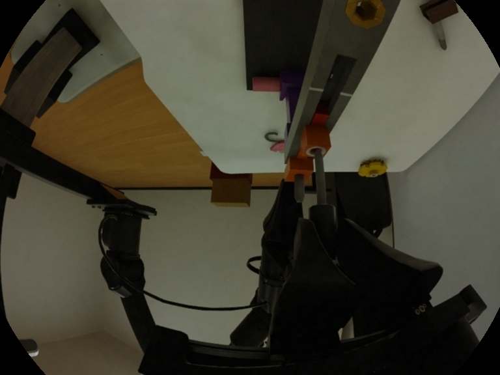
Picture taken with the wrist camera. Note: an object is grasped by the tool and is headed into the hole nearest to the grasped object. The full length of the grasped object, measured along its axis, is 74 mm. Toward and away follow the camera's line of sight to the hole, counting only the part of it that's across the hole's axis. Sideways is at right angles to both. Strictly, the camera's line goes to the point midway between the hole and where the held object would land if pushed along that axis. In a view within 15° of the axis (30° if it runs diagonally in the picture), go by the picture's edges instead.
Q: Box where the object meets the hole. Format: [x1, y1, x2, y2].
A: [250, 100, 350, 200]
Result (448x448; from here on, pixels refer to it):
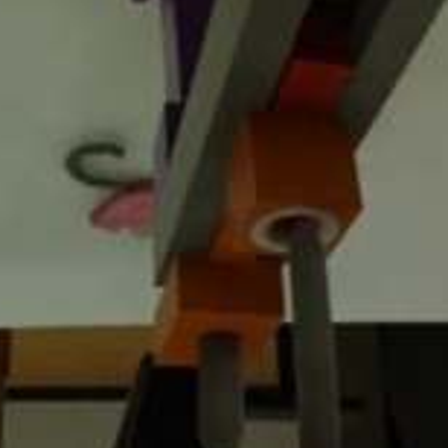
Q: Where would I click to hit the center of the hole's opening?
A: (295, 231)
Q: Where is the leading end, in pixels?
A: (303, 221)
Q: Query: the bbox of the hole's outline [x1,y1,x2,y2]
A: [265, 216, 325, 245]
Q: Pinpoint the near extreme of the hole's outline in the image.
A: (293, 216)
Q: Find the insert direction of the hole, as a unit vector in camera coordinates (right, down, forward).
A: [0.05, -0.95, 0.30]
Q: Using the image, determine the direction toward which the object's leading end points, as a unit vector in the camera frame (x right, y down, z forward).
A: [0.05, -0.96, 0.29]
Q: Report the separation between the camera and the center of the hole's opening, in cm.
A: 14.4 cm
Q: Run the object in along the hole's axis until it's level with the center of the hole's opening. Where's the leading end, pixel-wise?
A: (302, 210)
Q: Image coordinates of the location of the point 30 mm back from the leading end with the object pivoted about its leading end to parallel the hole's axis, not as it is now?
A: (319, 408)
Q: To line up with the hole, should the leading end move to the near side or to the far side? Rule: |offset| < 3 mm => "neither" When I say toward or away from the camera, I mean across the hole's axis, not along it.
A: far side
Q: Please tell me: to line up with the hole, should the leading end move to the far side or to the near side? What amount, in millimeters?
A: far side, 6.8 mm
